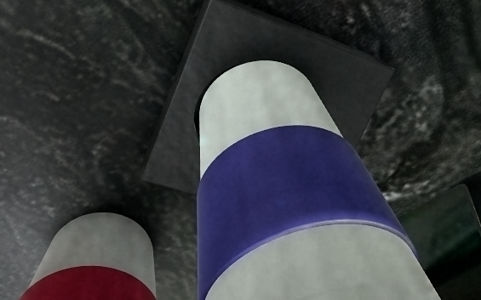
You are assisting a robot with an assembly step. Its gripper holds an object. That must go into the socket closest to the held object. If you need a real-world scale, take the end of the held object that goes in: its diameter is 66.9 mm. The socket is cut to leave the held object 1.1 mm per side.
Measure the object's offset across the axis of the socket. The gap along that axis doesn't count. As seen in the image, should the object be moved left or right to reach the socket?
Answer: Left

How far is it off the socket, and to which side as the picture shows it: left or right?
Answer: 5 mm to the right

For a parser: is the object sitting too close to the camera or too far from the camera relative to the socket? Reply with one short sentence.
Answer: It is too close to the camera.

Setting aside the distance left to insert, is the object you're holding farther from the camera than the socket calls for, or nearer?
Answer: Nearer

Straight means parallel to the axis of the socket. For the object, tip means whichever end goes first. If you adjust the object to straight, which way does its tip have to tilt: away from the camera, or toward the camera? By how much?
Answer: Away from the camera, 16.1 degrees
